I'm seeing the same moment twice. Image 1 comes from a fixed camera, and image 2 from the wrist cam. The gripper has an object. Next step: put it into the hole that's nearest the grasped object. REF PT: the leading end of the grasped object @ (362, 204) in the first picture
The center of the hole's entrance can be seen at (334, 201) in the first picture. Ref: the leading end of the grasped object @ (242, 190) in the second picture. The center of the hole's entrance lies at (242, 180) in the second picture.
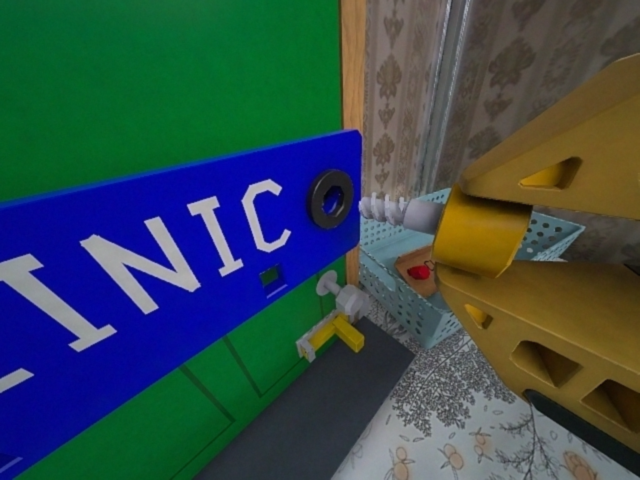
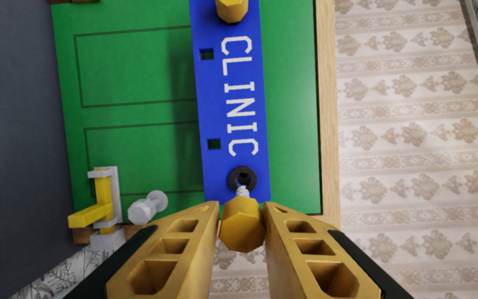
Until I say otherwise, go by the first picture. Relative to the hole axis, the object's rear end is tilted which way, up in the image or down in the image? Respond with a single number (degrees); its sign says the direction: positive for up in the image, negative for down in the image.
5
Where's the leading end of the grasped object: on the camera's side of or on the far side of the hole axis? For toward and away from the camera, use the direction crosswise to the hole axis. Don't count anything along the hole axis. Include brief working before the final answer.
The first picture: leading end at (362, 204), hole at (334, 201)
The second picture: leading end at (242, 190), hole at (242, 180)
Let g be the gap along the axis, d the offset away from the first picture's camera, and s the offset downward in the first picture
s ≈ -2.3 mm
In the first picture it looks 10.6 mm out along the axis: 0.75 g + 0.67 d + 0.01 s = 10.6
In the second picture it looks 8.0 mm out along the axis: 0.24 g + 0.86 d - 0.45 s = 8.0
Solving: g = 9.2 mm, d = 5.5 mm
=> far side
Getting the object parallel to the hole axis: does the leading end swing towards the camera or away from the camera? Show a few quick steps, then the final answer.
If it were straight, the object would be seen about 56° from end-on
It's seen about 66° from end-on
Its rear end leans 66 - 56 = 10° away from the camera, so its leading end points towards the camera
=> away
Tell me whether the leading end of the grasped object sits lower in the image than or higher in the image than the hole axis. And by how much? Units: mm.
2.3 mm higher
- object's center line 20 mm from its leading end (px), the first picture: (416, 215)
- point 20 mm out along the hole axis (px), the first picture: (376, 215)
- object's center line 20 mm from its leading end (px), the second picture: (242, 205)
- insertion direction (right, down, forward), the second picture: [0.02, -0.05, 1.00]
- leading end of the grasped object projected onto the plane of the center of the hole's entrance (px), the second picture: (242, 187)
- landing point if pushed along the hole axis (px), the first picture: (344, 198)
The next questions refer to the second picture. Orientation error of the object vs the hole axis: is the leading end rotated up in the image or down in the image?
up
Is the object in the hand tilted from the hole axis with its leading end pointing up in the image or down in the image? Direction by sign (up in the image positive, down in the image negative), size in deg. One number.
12
